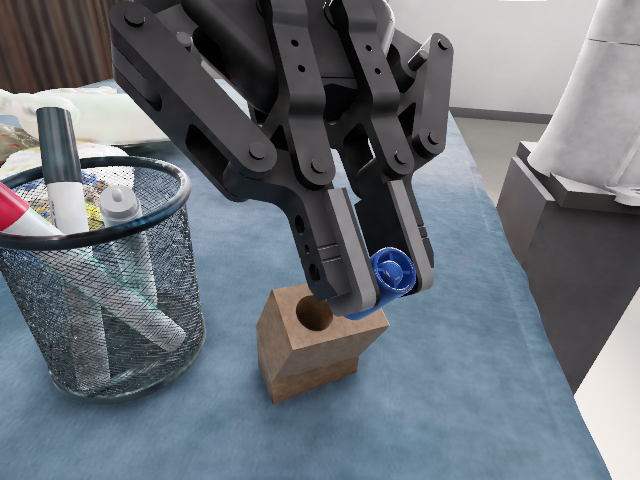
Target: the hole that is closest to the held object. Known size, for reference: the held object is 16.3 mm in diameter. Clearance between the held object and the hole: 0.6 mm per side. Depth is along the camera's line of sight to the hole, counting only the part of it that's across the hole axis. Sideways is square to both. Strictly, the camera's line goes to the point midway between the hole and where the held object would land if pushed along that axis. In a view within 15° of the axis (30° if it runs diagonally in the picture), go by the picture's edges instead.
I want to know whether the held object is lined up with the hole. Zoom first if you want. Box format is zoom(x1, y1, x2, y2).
zoom(270, 210, 480, 420)
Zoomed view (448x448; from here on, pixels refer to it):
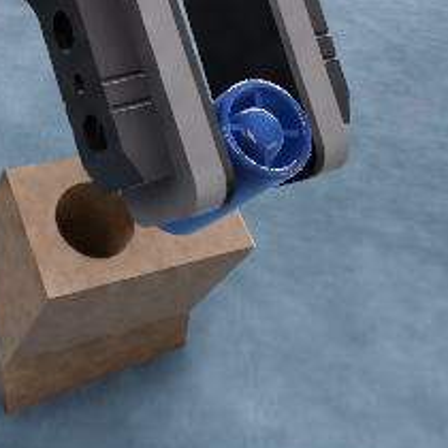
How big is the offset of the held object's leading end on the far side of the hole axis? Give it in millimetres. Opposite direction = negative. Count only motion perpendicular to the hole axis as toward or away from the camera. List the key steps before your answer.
Leading end at x=175, y=189, hole at x=95, y=219
Gap along the axis ≈ 31.8 mm
Pushed straight in, it lands at x=117, y=265
Its miss has a component of 23.9 px towards the camera
Scale that way ≈ 4.22 px/mm
Offset = 23.9 / 4.22 = 5.7 mm
Answer: -5.7
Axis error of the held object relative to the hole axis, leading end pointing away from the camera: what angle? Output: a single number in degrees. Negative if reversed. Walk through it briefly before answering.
Leading end at x=175, y=189
30 mm back along its center line: x=267, y=128
If it were straight, that would be at x=249, y=92
The difference has a component of 16.7 px towards the camera
At about 4.9 px/mm, that's 16.7 / 4.9 = 3.4 mm
Its rear end leans asin(3.4 / 30) = 7° that way, so its leading end points away from the camera
Answer: 7
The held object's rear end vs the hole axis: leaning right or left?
Right
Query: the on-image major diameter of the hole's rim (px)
84 px
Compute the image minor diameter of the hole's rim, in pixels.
71 px
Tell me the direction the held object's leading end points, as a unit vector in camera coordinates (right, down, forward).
[-0.37, 0.42, 0.83]
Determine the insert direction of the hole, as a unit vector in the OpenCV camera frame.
[-0.30, 0.59, 0.75]
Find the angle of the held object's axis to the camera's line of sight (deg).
32°
